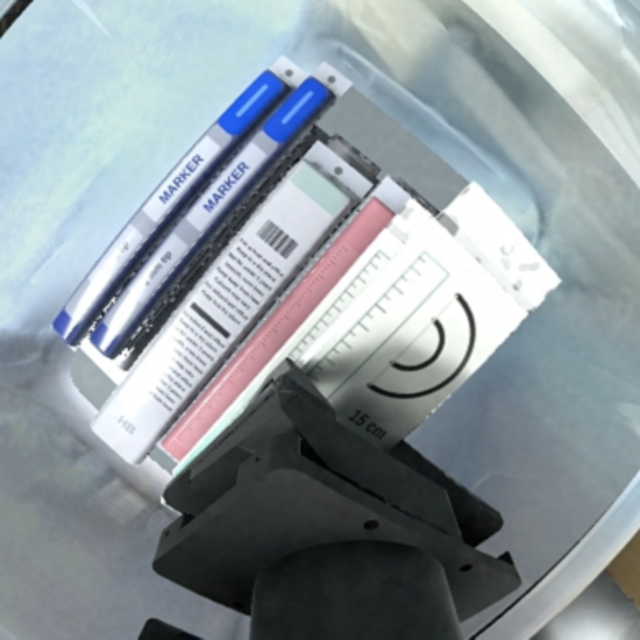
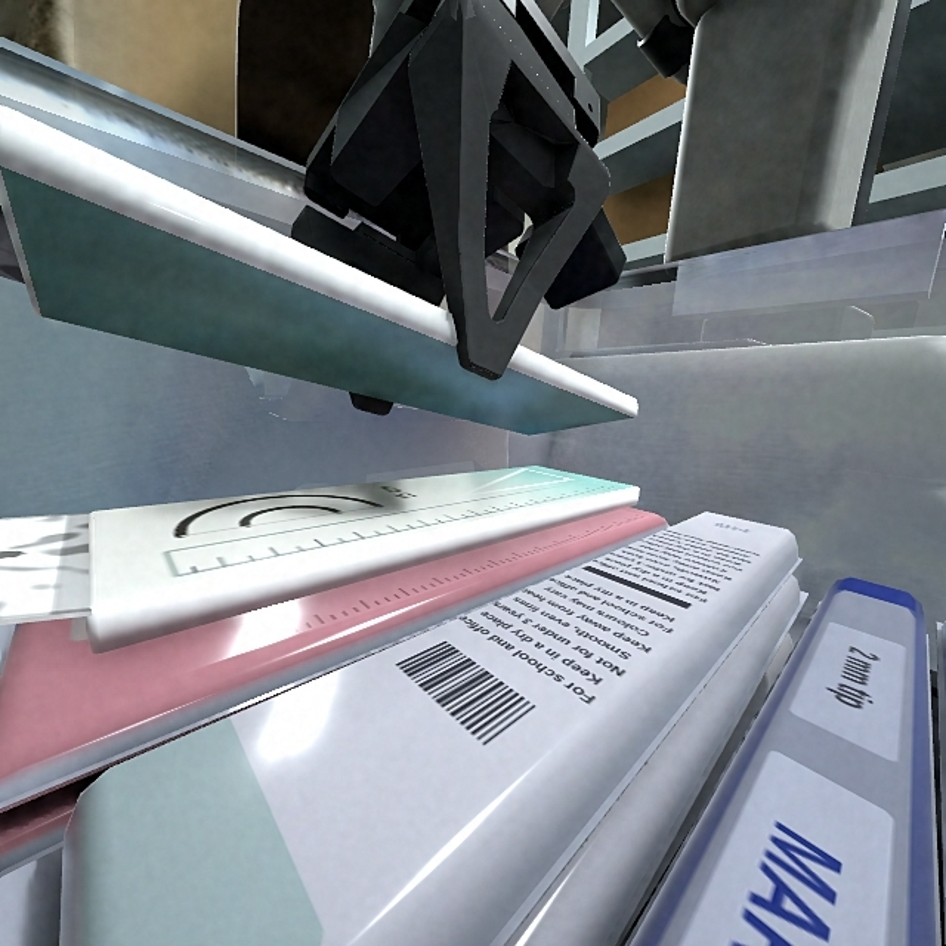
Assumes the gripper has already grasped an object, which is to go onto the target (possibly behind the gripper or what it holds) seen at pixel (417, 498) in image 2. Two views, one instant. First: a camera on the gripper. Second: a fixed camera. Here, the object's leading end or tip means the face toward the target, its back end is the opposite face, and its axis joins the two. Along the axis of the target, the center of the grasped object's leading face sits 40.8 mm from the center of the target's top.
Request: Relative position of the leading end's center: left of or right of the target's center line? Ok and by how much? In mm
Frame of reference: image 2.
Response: Right, 0.6 mm

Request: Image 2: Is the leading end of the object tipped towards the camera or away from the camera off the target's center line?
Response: Towards

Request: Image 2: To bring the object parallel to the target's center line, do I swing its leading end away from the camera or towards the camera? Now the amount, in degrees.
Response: Away, 17°

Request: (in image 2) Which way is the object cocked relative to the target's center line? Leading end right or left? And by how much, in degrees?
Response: 0°

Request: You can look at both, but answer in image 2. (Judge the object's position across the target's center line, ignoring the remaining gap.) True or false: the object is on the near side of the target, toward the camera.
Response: False

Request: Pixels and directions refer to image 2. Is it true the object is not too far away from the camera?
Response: No
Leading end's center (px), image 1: (330, 416)
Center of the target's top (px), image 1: (328, 384)
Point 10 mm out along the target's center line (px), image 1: (328, 389)
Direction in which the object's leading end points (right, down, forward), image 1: [-0.08, -0.23, 0.97]
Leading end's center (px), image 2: (423, 381)
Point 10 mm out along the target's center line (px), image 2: (418, 470)
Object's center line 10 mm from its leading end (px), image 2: (424, 354)
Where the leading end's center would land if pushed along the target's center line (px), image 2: (419, 495)
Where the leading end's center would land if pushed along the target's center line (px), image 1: (329, 393)

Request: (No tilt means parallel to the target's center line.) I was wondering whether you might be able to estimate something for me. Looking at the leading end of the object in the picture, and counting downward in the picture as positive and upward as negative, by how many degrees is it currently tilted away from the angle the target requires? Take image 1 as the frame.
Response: -16°

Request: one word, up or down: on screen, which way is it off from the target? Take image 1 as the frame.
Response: down

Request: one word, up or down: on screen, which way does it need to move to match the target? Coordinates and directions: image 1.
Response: up
